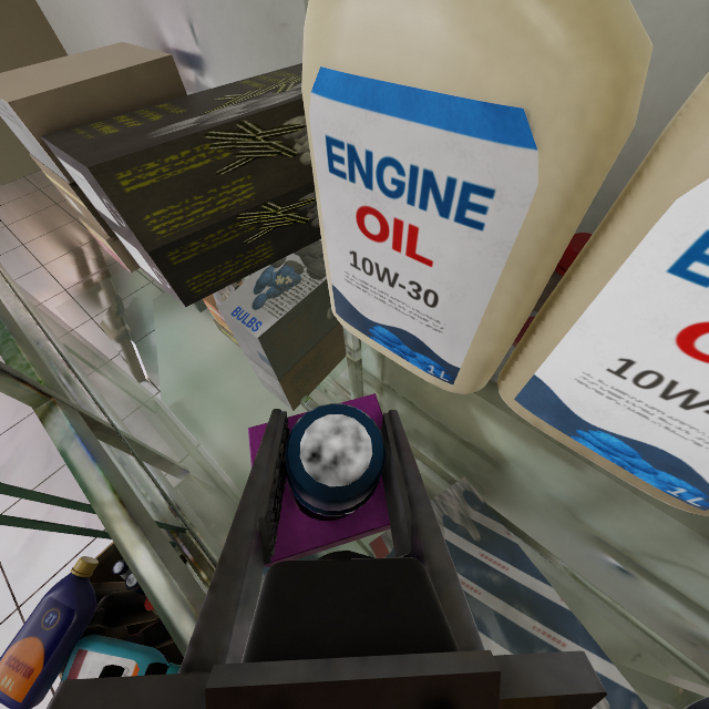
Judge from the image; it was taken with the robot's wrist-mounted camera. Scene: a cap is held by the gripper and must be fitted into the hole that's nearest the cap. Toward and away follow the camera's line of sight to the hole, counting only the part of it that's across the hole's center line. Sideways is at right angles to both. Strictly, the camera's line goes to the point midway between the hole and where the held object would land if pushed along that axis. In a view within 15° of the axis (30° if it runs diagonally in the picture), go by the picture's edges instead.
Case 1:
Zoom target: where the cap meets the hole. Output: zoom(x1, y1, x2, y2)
zoom(240, 380, 420, 560)
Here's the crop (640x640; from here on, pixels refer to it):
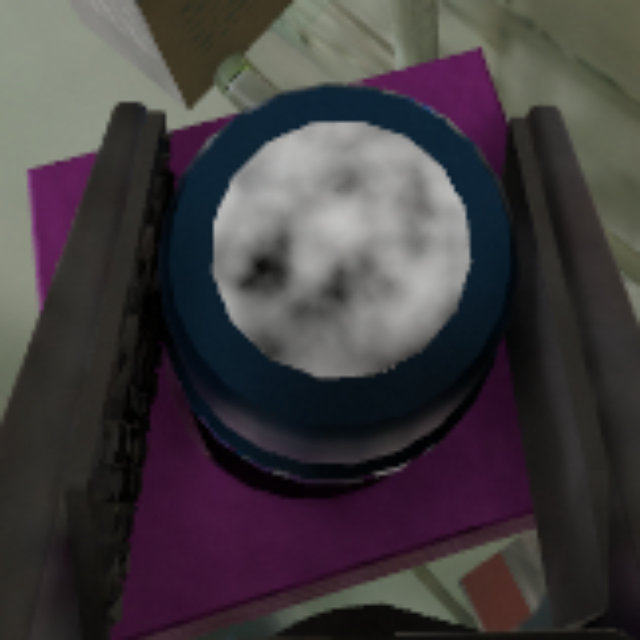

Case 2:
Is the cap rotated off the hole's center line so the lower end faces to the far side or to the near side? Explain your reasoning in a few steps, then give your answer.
Lower end at (334, 300)
20 mm back along its center line: (340, 255)
If it were straight, that would be at (316, 250)
The difference has a component of 13.5 px to the near side
At about 8.71 px/mm, that's 13.5 / 8.71 = 1.5 mm
Its upper end leans asin(1.5 / 20) = 4° that way, so its lower end points to the far side
Final answer: far side

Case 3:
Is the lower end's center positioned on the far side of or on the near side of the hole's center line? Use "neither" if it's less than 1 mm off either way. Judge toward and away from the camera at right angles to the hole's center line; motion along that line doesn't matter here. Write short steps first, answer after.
Lower end at (334, 300), hole at (317, 329)
Gap along the axis ≈ 23.1 mm
Pushed straight in, it lands at (350, 345)
Its miss has a component of 28.7 px to the near side
Scale that way ≈ 7.04 px/mm
Offset = 28.7 / 7.04 = 4.1 mm
Final answer: near side

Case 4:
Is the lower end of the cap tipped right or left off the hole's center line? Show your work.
Lower end at (334, 300)
20 mm back along its center line: (340, 255)
If it were straight, that would be at (316, 250)
The difference has a component of 20.4 px right
At about 9.11 px/mm, that's 20.4 / 9.11 = 2.2 mm
Its upper end leans asin(2.2 / 20) = 6° that way, so its lower end points left
Final answer: left
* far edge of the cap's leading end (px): (276, 153)
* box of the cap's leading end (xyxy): [164, 143, 498, 483]
